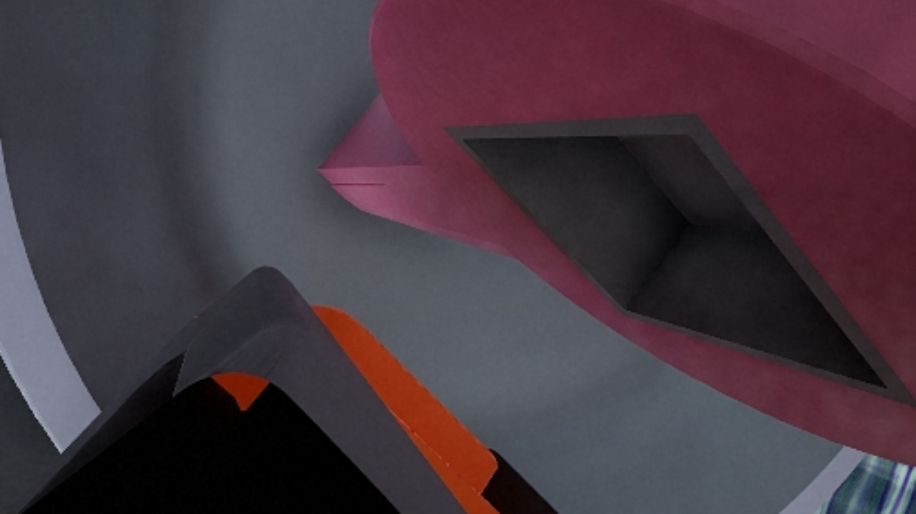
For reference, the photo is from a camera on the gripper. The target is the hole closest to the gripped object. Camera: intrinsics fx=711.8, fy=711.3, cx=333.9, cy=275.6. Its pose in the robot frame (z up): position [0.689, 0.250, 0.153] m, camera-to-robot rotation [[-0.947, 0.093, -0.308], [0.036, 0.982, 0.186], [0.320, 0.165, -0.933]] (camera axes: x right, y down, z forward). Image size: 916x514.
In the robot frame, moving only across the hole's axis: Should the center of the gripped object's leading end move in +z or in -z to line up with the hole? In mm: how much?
16.4 mm +z

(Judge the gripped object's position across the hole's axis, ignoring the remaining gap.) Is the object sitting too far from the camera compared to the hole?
Yes

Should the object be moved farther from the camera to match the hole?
No

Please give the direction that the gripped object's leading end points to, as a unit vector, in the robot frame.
[-0.72, -0.65, -0.23]

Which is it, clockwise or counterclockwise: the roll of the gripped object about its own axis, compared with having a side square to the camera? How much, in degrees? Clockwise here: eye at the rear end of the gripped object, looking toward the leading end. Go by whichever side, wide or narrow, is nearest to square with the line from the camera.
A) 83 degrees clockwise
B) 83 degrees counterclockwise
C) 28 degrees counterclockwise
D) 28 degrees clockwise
D

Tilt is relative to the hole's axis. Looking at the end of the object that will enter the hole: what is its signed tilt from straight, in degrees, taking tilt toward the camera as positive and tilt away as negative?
-14°

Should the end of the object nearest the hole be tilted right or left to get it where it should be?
right

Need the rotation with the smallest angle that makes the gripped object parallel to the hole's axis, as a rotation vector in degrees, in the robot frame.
[-10, 9, 4]
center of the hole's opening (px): (646, 247)
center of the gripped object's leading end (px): (363, 377)
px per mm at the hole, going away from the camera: 3.9
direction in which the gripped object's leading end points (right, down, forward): [0.58, -0.75, 0.32]
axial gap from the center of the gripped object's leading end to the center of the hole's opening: 27.4 mm
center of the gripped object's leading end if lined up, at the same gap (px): (476, 469)
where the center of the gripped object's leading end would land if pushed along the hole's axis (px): (510, 192)
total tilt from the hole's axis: 14 degrees
